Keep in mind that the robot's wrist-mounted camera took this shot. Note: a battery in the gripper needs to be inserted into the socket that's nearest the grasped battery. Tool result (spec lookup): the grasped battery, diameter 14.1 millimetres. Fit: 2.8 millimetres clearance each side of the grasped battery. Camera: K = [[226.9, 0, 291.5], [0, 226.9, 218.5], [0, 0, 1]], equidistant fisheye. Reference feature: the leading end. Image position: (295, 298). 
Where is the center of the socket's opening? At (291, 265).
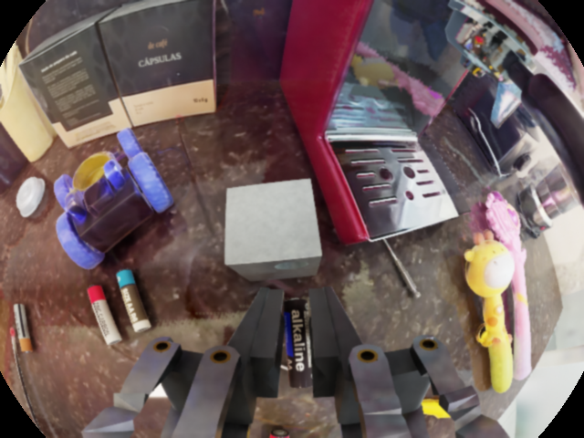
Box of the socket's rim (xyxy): [274, 261, 308, 269]
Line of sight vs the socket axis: 77°
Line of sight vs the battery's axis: 81°
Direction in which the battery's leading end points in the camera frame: [-0.08, -0.87, 0.49]
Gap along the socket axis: 20 mm
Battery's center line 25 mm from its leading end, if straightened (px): (299, 342)
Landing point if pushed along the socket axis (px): (291, 265)
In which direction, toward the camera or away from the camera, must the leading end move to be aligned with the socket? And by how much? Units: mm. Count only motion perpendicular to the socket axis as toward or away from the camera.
Hard to tell from this view: somewhere between 5 mm toward and 6 mm away. A closer look or another angle would help.
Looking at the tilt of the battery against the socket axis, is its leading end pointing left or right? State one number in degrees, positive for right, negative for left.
1
